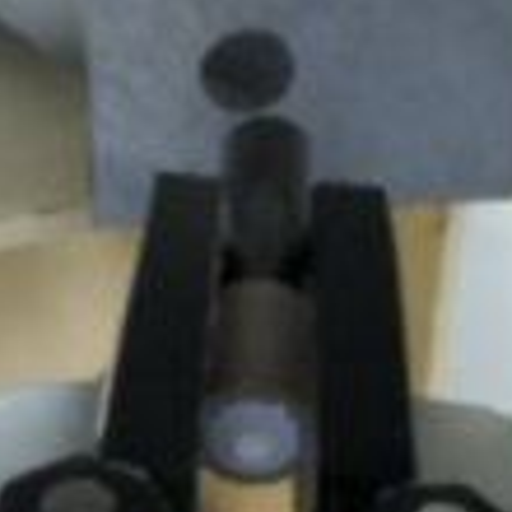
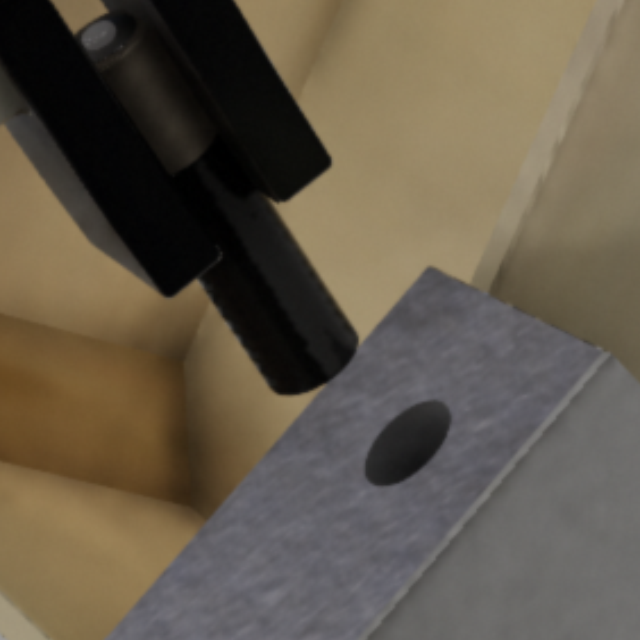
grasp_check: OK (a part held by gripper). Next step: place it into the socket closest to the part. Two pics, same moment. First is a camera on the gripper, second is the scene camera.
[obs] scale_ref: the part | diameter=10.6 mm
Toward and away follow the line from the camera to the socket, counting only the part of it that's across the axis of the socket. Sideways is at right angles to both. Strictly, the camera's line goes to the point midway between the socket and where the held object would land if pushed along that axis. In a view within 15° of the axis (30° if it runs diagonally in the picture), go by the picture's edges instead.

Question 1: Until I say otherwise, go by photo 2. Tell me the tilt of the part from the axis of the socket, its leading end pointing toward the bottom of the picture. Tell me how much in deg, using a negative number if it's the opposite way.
10

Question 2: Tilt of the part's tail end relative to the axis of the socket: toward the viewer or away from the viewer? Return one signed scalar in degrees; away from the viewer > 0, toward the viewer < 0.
-1

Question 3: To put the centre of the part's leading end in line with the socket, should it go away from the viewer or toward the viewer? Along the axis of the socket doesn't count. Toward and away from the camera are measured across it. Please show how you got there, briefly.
Photo 2: leading end at (314, 361), socket at (407, 443)
Photo 1: leading end at (266, 156), socket at (247, 72)
Let g be the gap along the axis, d the offset away from photo 2's camera, and s the offset downward in photo 2
s ≈ 0.8 mm
In photo 2 it looks 12.7 mm out along the axis: 0.86 g + 0.51 d = 12.7
In photo 1 it looks 9.4 mm out along the axis: 0.52 g + 0.79 d + 0.32 s = 9.4
Solving: g = 13.0 mm, d = 3.0 mm
=> Toward
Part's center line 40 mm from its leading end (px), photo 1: (254, 408)
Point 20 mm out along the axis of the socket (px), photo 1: (273, 169)
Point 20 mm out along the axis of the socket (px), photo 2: (286, 323)
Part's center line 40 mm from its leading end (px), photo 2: (119, 66)
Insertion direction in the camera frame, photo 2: [0.57, 0.61, 0.55]
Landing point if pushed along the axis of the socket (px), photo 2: (391, 437)
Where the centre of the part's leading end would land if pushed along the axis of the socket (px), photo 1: (250, 95)

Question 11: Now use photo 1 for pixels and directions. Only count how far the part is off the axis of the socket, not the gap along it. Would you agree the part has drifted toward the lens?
No

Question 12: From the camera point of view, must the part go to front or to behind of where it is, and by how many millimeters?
To front, 3.2 mm
